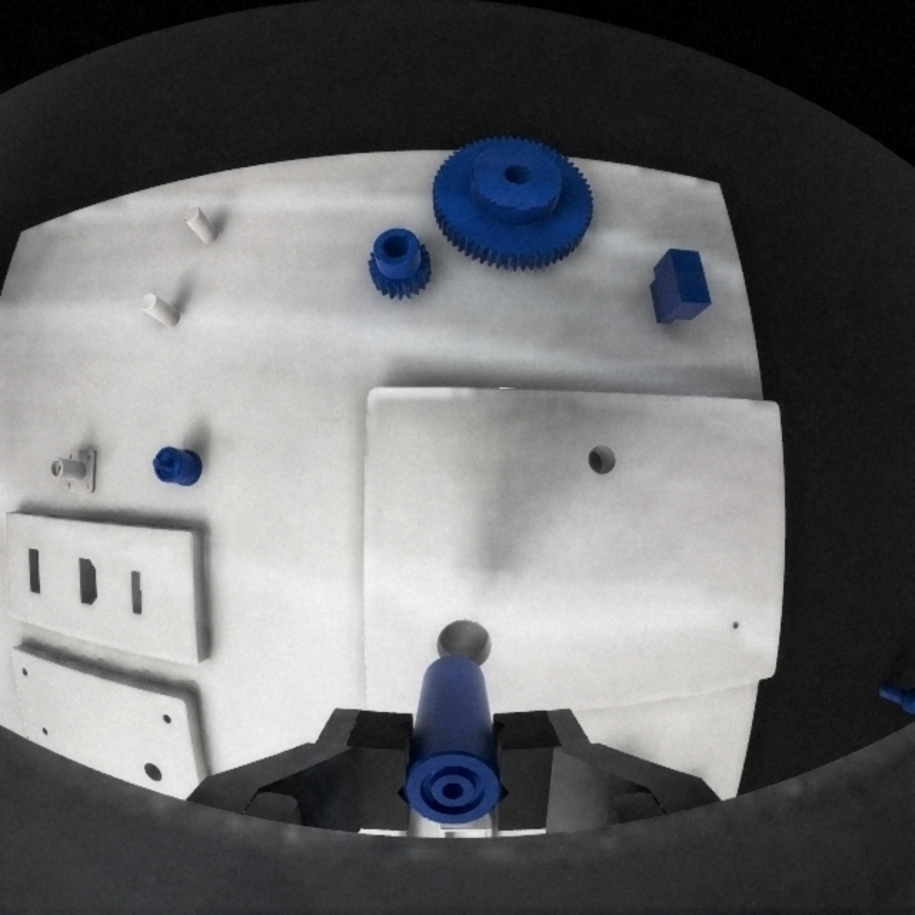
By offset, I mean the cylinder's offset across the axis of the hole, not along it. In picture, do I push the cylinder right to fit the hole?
Yes

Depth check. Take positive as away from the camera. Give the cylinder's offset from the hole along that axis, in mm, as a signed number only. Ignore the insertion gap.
+2.5

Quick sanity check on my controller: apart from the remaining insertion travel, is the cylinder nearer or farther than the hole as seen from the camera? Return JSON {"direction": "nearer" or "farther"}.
{"direction": "farther"}

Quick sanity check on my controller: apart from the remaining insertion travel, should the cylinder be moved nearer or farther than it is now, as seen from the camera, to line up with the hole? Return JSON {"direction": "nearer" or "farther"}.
{"direction": "nearer"}
